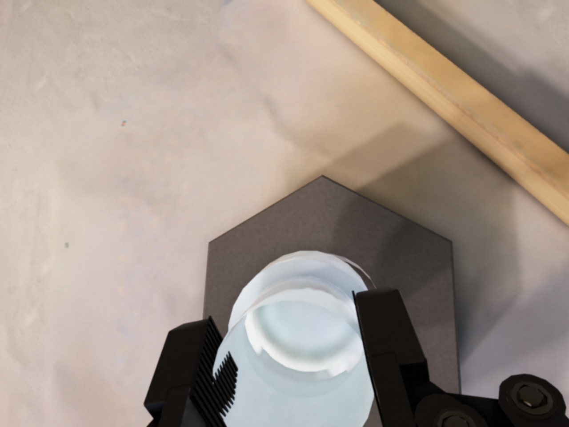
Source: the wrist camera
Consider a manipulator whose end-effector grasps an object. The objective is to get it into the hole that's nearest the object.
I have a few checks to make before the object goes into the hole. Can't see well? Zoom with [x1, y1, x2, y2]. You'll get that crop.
[190, 190, 420, 420]
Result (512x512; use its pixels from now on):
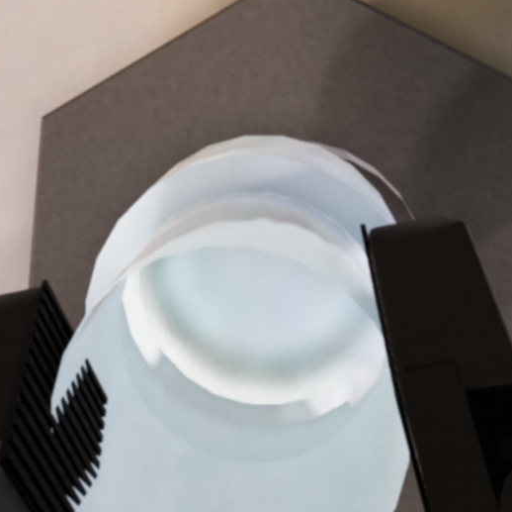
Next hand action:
Tilt the object's tail end 5.9 degrees to the left and 15.6 degrees toward the top of the picture, pivoting on its leading end. Then push it straight in.
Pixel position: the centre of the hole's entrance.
(290,277)
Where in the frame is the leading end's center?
(263,277)
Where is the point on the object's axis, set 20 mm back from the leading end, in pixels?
(250,329)
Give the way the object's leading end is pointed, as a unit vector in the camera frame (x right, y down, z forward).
[0.13, -0.04, 0.99]
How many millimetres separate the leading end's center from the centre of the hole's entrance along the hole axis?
Unclear from nearly end-on: roughly 20 to 35 mm. A side view would settle it.
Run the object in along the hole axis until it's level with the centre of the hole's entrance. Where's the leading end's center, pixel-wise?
(290,276)
